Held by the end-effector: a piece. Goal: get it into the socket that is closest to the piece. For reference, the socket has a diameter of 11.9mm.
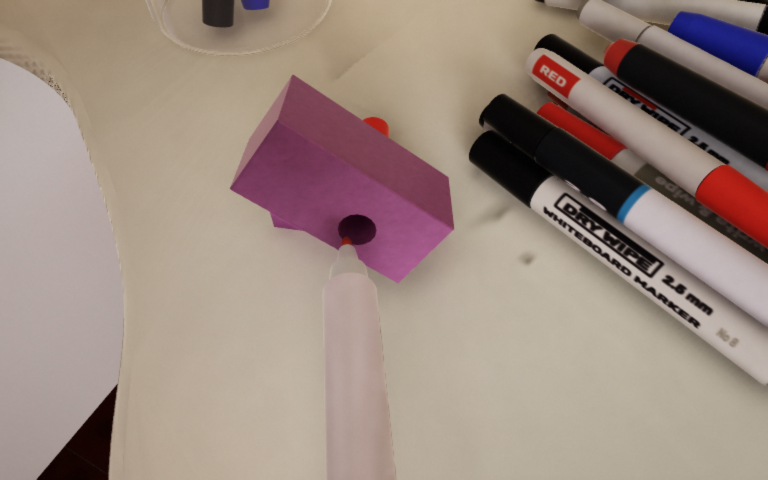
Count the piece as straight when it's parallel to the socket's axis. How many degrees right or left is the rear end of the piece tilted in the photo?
6° right.

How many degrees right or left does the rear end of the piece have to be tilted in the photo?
6° left.

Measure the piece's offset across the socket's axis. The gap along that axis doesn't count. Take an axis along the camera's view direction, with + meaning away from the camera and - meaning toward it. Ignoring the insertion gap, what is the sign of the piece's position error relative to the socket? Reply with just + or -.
+

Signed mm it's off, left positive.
3.1 mm

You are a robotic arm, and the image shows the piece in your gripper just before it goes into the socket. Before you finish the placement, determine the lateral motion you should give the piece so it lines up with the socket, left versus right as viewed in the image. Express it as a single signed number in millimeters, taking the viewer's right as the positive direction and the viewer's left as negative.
+3.1 mm
